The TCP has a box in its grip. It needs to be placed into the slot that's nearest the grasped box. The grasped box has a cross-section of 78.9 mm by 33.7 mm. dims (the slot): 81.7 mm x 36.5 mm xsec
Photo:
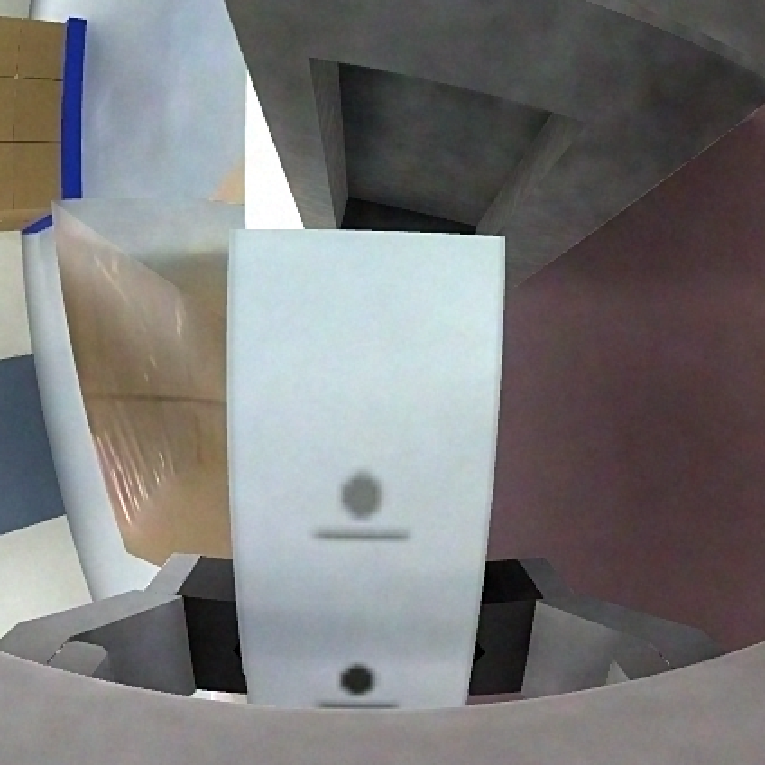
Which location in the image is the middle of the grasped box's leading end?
(363, 257)
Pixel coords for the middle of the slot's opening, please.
(418, 198)
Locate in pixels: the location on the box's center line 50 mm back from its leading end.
(357, 504)
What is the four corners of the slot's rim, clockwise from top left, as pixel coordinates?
(308, 57), (587, 123), (468, 267), (337, 237)
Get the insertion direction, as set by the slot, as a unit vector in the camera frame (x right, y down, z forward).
[0.22, -0.97, 0.13]
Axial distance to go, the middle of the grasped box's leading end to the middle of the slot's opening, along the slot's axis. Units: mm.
13.5 mm
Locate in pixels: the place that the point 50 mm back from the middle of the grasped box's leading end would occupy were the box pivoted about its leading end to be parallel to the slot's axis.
(304, 510)
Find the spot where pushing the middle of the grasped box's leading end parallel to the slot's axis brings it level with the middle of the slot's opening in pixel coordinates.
(379, 193)
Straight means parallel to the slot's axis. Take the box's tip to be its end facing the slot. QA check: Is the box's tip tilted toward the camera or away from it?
The tip is tilted 9.7° toward the camera.
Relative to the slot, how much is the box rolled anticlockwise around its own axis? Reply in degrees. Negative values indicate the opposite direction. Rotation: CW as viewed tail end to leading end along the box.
-2.1
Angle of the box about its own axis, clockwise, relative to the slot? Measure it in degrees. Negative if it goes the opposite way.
2.1
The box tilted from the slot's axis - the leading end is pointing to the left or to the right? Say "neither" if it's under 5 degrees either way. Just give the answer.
left
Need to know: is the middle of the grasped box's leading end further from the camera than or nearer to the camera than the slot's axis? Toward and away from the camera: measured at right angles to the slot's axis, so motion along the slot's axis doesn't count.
further
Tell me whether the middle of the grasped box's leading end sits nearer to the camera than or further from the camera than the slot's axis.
further
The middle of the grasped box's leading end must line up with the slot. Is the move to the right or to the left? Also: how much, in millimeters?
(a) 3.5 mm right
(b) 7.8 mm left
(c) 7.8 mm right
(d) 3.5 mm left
c
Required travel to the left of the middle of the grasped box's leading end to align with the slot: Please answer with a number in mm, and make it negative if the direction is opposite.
-7.8
